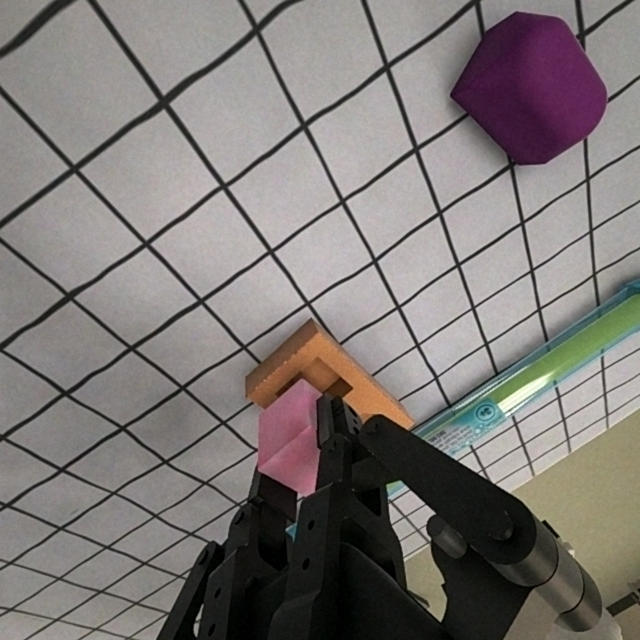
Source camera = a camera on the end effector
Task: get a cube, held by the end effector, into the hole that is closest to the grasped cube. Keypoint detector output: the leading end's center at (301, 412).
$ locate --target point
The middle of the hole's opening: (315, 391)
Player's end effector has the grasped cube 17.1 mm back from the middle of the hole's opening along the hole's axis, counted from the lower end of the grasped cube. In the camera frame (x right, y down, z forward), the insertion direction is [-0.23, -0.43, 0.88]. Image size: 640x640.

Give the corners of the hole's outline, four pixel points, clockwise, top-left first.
(273, 394), (317, 355), (354, 388), (313, 422)
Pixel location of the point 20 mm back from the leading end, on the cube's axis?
(306, 440)
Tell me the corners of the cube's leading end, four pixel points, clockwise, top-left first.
(257, 415), (301, 376), (343, 409), (301, 443)
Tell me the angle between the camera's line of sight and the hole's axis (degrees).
41°
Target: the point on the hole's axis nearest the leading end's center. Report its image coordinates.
(321, 410)
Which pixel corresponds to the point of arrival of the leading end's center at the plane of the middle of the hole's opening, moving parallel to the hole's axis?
(296, 392)
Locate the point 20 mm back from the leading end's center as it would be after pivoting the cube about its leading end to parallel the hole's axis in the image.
(308, 440)
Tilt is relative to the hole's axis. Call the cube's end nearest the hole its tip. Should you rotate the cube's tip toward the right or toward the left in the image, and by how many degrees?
Toward the left, 3°
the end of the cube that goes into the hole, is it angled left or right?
right
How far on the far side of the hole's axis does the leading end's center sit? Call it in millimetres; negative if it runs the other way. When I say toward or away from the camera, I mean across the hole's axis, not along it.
-3.3
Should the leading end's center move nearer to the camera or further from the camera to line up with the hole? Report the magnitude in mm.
Further, 3.3 mm
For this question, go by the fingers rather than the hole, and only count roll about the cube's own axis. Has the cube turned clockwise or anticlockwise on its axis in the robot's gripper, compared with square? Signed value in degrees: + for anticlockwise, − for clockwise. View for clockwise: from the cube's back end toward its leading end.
0
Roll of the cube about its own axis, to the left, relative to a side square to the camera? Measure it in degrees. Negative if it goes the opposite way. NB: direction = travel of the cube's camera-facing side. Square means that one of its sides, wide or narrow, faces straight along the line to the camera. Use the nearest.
35
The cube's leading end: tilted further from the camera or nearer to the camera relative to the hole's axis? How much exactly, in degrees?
Further, 1°
